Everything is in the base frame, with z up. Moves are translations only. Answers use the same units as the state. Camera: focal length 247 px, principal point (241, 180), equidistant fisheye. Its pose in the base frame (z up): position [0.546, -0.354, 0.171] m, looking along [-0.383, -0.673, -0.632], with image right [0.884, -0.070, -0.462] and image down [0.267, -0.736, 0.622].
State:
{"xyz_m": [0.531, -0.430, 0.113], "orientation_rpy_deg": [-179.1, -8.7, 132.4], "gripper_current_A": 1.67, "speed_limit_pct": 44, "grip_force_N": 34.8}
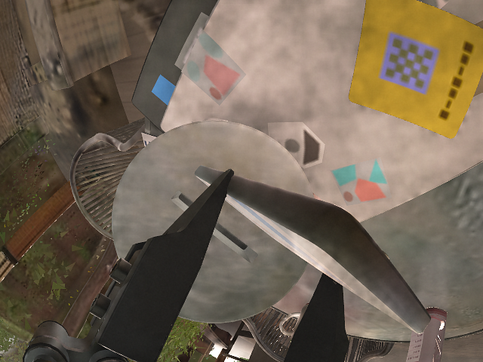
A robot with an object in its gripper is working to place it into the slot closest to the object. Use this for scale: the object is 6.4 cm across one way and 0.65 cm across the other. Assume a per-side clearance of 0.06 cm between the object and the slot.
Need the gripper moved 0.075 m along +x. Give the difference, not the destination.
[0.075, 0.000, 0.000]
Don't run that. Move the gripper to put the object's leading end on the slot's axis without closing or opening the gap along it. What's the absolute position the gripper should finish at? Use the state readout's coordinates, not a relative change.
[0.524, -0.439, 0.130]
